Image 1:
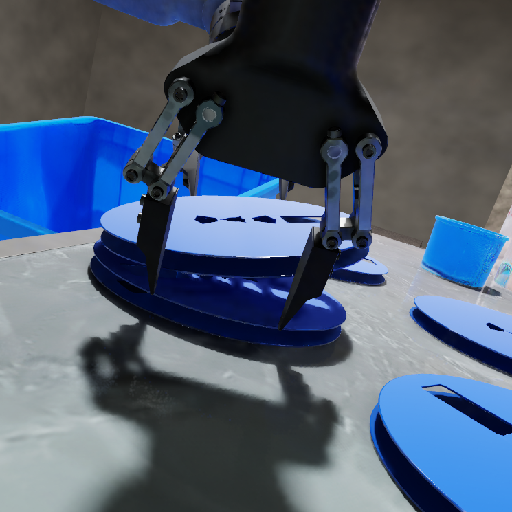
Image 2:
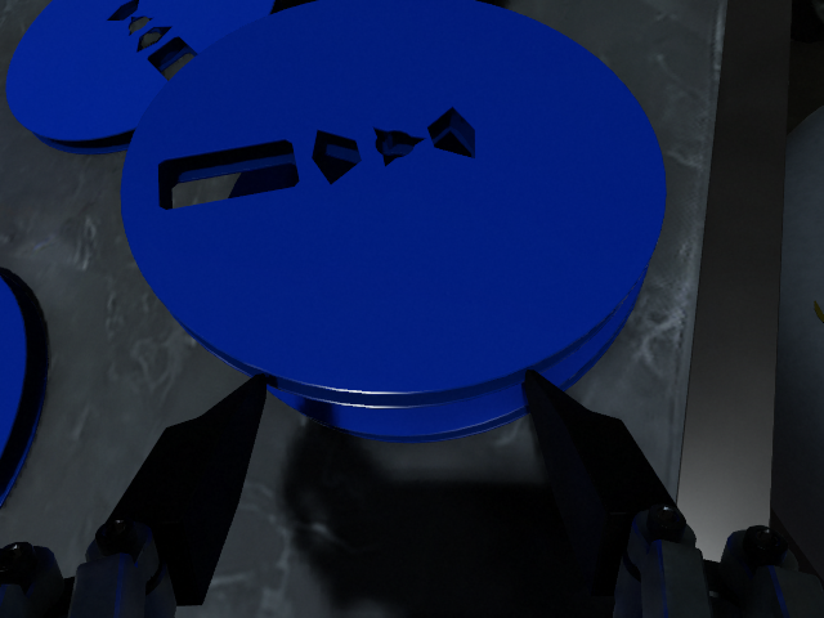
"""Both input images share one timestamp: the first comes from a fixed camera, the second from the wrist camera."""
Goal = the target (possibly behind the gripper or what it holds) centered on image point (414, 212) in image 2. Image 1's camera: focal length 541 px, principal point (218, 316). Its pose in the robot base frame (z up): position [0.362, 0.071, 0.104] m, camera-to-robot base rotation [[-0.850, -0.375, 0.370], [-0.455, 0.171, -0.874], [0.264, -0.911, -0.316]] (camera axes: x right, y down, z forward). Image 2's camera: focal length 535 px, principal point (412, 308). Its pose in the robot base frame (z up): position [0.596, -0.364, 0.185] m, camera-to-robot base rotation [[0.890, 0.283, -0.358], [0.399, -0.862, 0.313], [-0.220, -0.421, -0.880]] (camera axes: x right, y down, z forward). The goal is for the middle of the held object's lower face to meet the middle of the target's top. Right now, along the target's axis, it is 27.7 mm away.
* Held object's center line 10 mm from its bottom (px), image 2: (395, 147)

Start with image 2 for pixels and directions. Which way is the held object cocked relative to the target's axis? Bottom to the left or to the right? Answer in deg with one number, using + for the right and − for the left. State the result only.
-14

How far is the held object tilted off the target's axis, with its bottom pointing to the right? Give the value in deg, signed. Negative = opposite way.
-14

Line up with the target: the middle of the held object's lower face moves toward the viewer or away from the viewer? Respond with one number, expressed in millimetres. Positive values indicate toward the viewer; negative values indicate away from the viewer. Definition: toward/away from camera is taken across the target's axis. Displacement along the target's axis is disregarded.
-0.2
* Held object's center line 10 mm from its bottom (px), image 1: (235, 222)
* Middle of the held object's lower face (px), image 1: (234, 236)
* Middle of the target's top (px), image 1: (222, 274)
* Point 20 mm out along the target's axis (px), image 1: (230, 247)
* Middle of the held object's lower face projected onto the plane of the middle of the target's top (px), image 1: (223, 274)
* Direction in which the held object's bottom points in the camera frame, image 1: [-0.04, 0.92, 0.38]
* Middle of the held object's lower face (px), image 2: (395, 168)
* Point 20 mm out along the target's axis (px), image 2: (403, 181)
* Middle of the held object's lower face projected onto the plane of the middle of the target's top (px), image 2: (412, 213)
